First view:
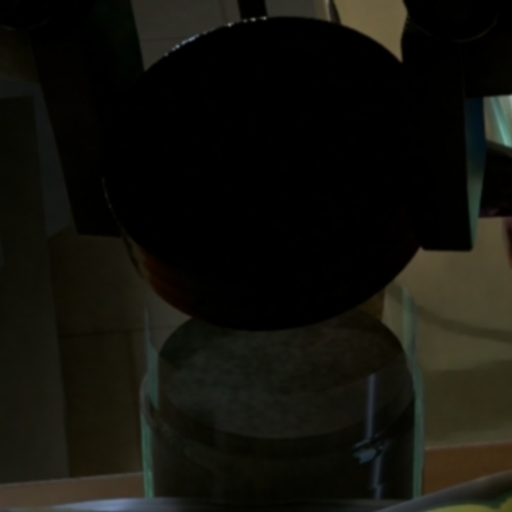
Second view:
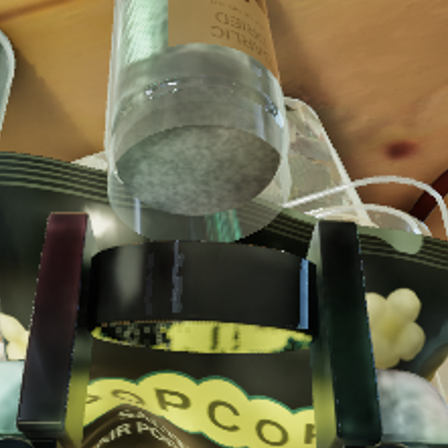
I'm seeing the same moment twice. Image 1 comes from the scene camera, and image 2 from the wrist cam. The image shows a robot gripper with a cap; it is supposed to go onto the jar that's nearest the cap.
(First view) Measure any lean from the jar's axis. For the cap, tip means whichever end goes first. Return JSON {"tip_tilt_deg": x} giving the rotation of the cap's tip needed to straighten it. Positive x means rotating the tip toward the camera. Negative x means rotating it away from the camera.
{"tip_tilt_deg": 22}

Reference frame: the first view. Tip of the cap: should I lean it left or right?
Left.

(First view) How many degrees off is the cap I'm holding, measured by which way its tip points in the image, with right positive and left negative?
9°
